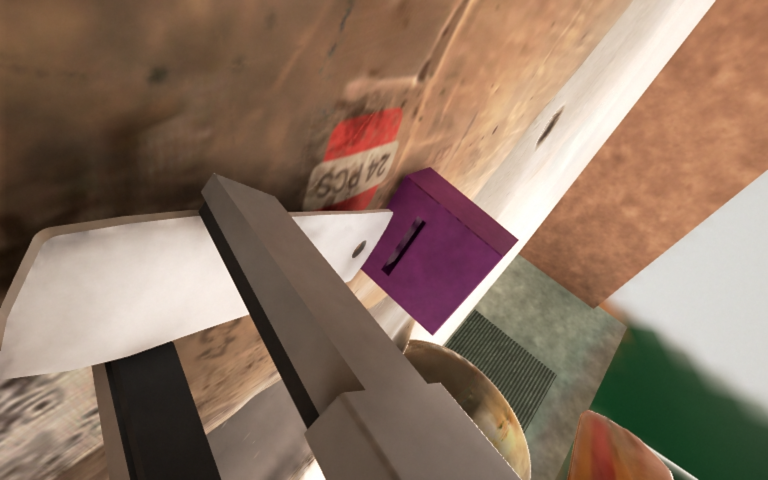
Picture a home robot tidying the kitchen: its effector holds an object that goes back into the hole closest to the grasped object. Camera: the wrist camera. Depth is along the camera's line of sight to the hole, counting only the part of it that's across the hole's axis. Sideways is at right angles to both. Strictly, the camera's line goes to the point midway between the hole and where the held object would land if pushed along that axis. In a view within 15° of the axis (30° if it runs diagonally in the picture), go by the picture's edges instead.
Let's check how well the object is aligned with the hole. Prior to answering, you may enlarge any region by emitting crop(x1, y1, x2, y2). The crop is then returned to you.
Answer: crop(100, 30, 550, 480)
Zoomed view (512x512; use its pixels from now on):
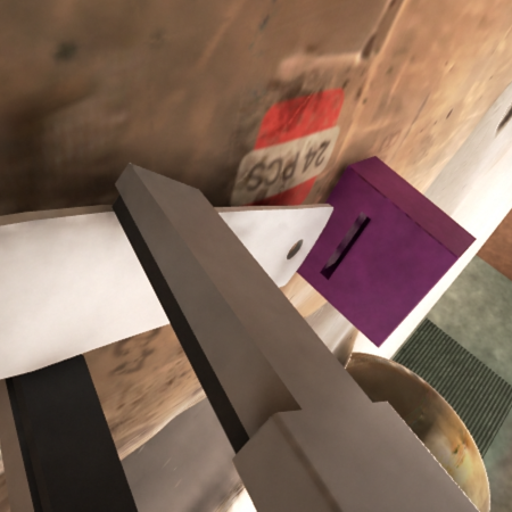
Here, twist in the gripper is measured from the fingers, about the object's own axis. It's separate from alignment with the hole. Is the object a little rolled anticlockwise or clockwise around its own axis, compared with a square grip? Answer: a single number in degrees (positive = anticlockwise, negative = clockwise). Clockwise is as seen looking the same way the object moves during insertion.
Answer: 7
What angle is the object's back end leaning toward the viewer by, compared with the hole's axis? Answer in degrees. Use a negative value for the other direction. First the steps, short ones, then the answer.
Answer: Leading end at (310, 245)
50 mm back along its center line: (233, 260)
If it were straight, that would be at (208, 302)
The difference has a component of 36.8 px toward the viewer
At about 2.63 px/mm, that's 36.8 / 2.63 = 14.0 mm
Its back end leans asin(14.0 / 50) = 16° that way, so its leading end points away from the viewer
Answer: 16
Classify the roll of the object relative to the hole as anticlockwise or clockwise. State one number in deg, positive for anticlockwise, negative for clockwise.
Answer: 6
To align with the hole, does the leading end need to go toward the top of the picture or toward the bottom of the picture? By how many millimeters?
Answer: Down, 7.0 mm
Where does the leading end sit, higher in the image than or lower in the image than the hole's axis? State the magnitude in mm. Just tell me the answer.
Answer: Higher, 7.0 mm
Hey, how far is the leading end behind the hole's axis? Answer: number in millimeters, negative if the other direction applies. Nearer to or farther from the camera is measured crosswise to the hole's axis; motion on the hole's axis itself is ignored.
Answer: -9.1
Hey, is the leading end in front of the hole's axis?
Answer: Yes
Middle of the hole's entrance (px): (344, 247)
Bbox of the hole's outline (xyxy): [319, 211, 371, 280]
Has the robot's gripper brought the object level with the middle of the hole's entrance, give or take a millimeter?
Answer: No
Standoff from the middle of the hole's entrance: 30.5 mm
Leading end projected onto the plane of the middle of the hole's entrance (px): (351, 222)
